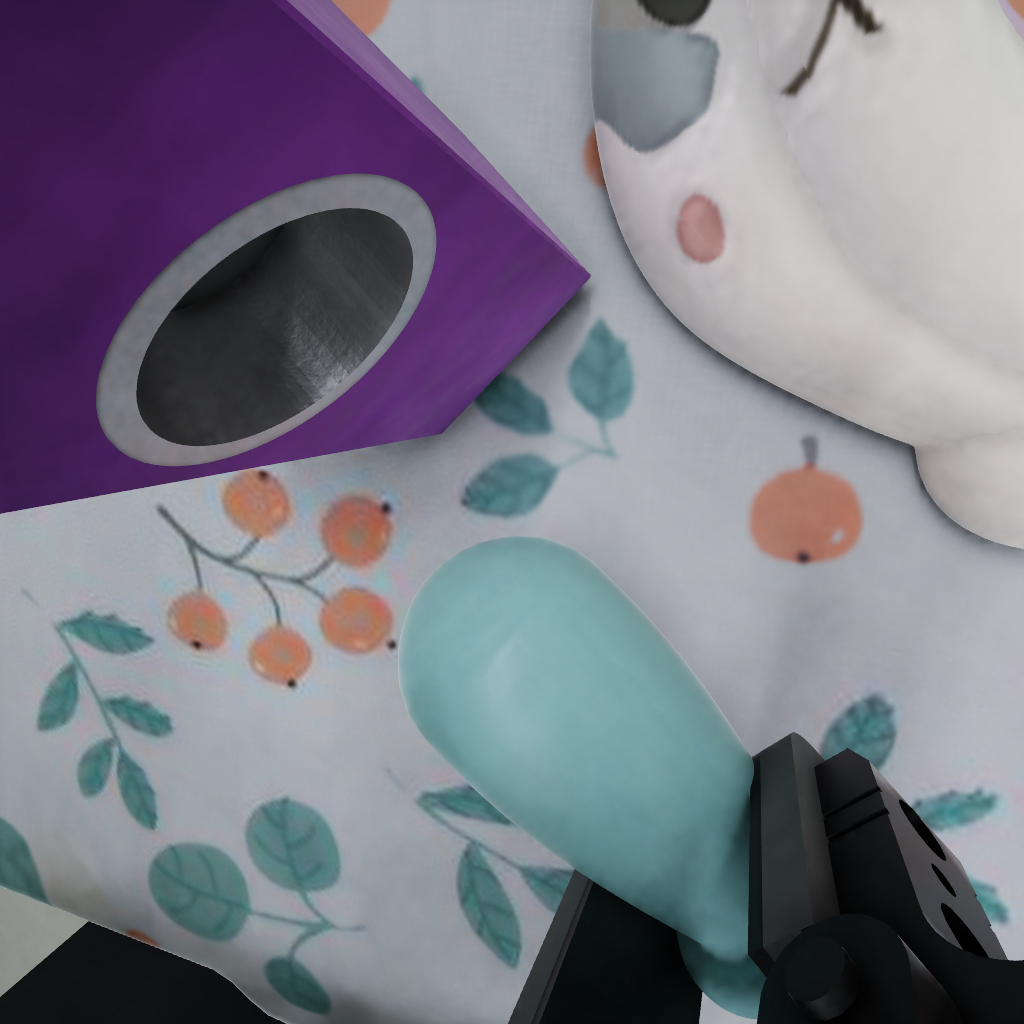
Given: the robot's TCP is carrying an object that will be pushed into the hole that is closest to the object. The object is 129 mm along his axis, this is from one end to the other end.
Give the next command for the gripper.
Swing the object's rear end 4.6° left and 5.8° to the near side, pivoting on its leading end. Move the object 5.1 mm right and 10.0 mm to the near side. Then slide it straight in.

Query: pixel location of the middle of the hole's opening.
[291, 341]

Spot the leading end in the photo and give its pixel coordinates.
[434, 570]

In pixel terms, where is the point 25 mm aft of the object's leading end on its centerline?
[559, 696]

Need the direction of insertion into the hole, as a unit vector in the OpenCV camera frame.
[-0.65, -0.76, 0.06]

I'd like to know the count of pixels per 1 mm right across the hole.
8.0

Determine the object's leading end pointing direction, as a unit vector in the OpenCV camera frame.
[-0.70, -0.71, -0.05]

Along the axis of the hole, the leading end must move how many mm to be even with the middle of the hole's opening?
33.0 mm

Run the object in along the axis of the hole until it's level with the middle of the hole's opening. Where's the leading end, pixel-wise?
[284, 393]

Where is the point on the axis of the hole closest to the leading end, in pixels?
[460, 540]
